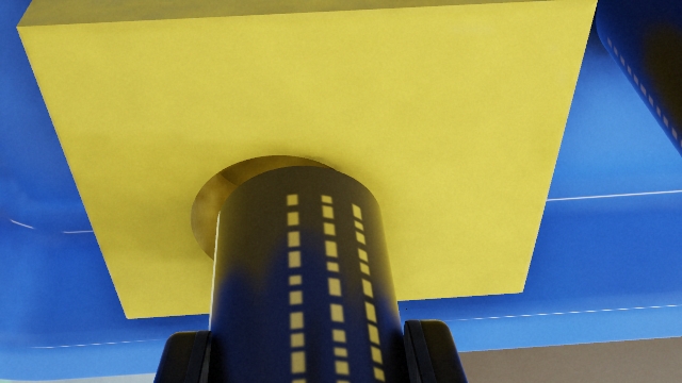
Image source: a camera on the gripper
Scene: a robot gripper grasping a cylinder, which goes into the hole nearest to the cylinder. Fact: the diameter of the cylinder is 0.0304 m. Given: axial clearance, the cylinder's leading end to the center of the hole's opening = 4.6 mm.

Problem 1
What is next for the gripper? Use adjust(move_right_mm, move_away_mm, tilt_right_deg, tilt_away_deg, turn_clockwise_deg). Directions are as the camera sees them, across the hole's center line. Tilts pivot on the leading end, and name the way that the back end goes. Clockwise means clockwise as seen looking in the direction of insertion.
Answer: adjust(-4.0, 4.1, 0, -1, 0)
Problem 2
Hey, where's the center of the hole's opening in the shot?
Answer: (279, 223)
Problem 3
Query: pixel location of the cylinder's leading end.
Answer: (300, 224)
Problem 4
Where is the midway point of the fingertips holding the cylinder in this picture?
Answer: (310, 376)
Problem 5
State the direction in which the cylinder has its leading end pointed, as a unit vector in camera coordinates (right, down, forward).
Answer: [-0.08, -0.67, 0.73]
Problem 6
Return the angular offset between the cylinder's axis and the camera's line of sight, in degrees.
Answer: 45°
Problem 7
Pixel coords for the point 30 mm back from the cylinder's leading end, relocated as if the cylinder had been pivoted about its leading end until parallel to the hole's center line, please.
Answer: (305, 362)
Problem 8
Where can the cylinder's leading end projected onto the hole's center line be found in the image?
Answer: (279, 240)
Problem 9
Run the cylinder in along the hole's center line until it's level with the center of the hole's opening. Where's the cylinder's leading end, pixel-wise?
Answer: (299, 207)
